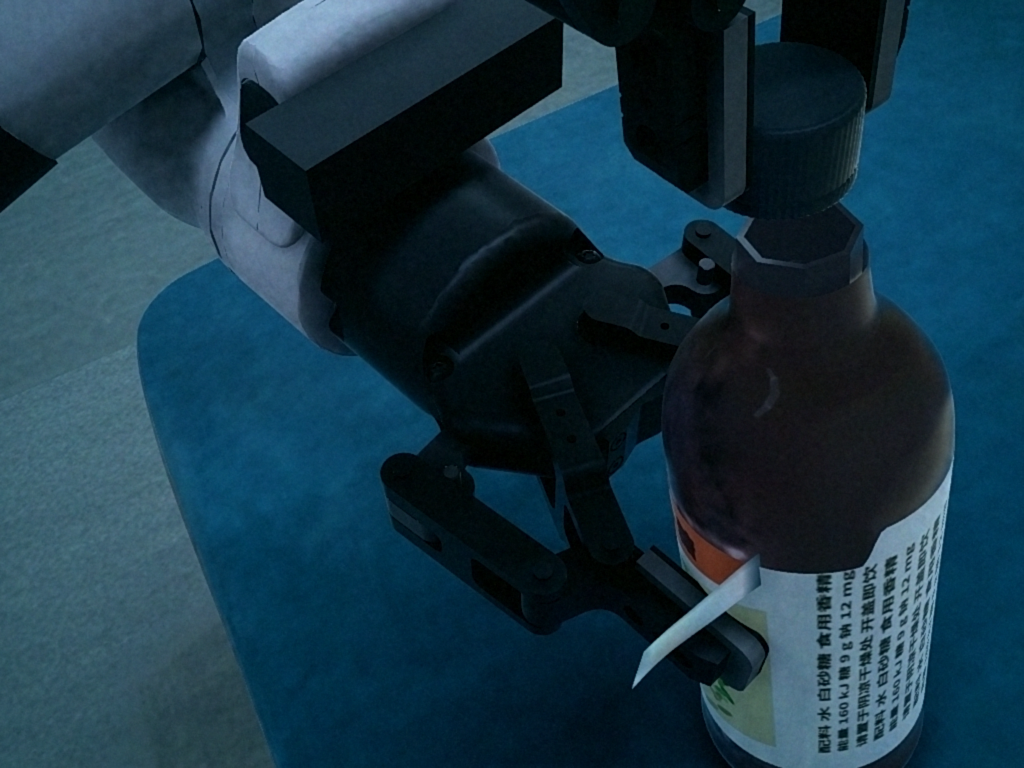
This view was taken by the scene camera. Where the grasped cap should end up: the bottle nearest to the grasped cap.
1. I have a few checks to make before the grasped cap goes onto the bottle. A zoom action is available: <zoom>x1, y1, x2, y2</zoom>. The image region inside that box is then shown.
<zoom>630, 20, 950, 340</zoom>
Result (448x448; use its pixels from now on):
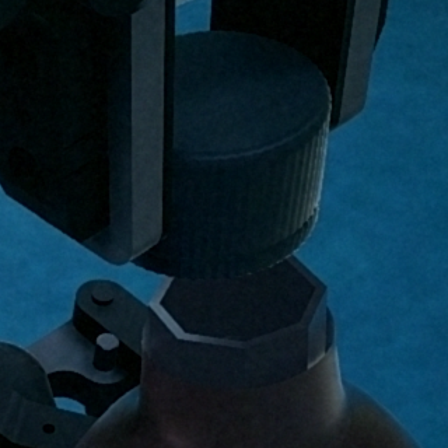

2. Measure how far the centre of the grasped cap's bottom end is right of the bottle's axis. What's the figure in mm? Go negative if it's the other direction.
-4

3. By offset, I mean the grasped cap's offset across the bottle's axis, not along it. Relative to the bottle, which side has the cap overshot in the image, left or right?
Left

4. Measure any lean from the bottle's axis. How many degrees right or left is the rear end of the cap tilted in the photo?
5.0° right.

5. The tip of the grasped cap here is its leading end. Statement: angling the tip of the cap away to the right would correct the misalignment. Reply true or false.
true

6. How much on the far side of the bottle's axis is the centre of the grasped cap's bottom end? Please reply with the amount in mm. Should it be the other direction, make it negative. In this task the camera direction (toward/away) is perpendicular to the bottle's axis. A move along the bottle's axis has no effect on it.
0

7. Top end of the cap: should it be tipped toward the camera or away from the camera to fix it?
away
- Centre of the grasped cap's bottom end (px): (203, 208)
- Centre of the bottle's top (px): (236, 295)
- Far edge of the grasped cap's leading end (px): (202, 141)
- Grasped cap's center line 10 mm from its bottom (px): (207, 147)
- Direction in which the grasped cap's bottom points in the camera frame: [0.13, 0.65, 0.75]
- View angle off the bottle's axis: 53.8°
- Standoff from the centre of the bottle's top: 15 mm
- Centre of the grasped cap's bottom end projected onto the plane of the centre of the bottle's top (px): (206, 295)
